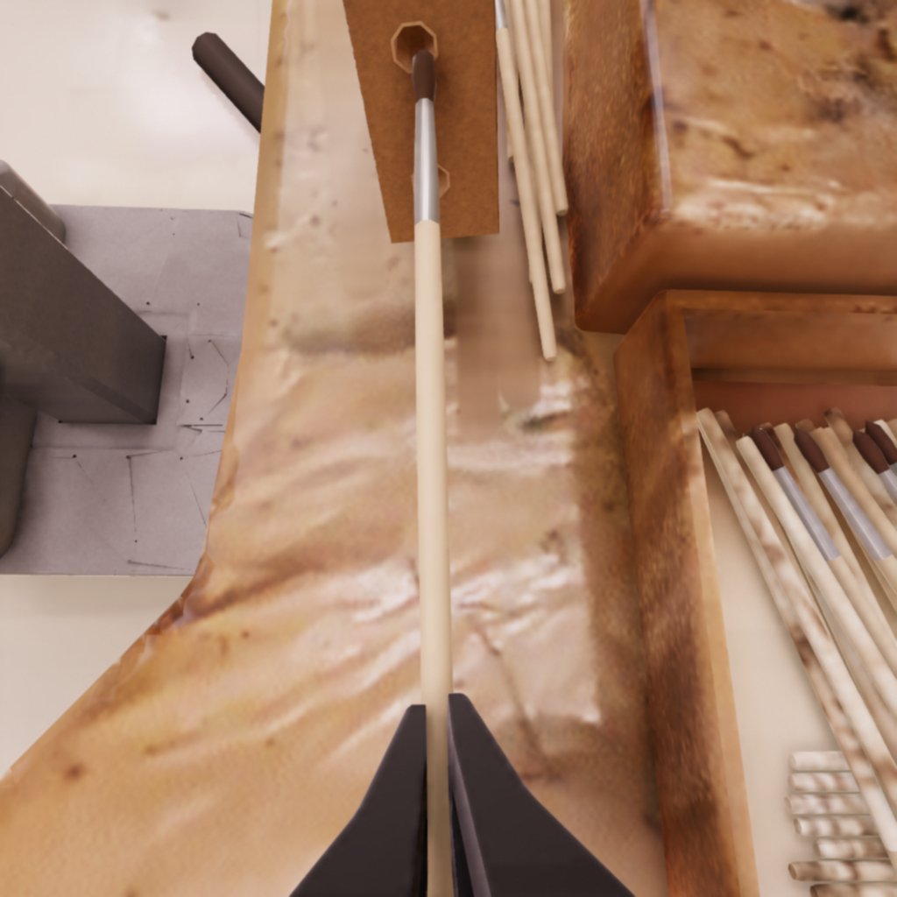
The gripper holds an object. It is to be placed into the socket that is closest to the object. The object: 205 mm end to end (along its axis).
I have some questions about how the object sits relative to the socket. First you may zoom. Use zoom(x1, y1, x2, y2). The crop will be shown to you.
zoom(370, 10, 490, 130)
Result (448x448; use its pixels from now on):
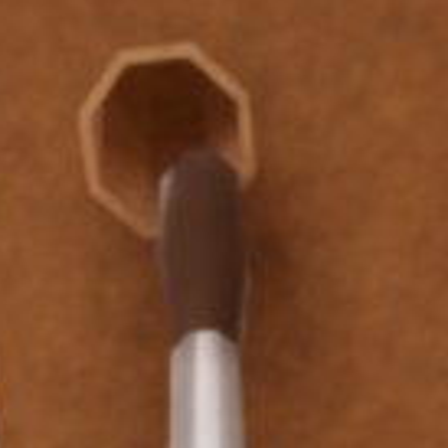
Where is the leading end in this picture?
(201,143)
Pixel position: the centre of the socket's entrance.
(167,144)
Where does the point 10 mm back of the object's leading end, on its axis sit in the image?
(203,260)
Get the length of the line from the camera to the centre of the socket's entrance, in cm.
18.3 cm
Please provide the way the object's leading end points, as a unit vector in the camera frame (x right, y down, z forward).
[-0.03, -0.96, 0.27]
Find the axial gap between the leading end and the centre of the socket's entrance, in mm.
1
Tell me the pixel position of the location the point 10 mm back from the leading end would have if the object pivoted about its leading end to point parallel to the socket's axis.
(202,214)
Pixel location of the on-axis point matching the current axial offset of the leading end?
(167,153)
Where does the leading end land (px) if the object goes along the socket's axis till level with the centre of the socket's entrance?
(200,133)
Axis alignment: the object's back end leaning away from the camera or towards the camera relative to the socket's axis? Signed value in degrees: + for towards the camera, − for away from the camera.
-18
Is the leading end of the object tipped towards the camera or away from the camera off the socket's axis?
towards
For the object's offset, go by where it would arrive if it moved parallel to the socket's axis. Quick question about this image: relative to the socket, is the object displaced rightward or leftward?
It's displaced rightward.
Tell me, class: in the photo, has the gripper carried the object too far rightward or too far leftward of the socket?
It has carried it too far rightward.
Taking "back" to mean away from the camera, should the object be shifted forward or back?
back
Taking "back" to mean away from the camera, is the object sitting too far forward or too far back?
too far forward
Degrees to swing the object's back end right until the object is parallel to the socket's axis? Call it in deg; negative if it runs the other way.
-1
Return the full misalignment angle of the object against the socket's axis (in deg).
18
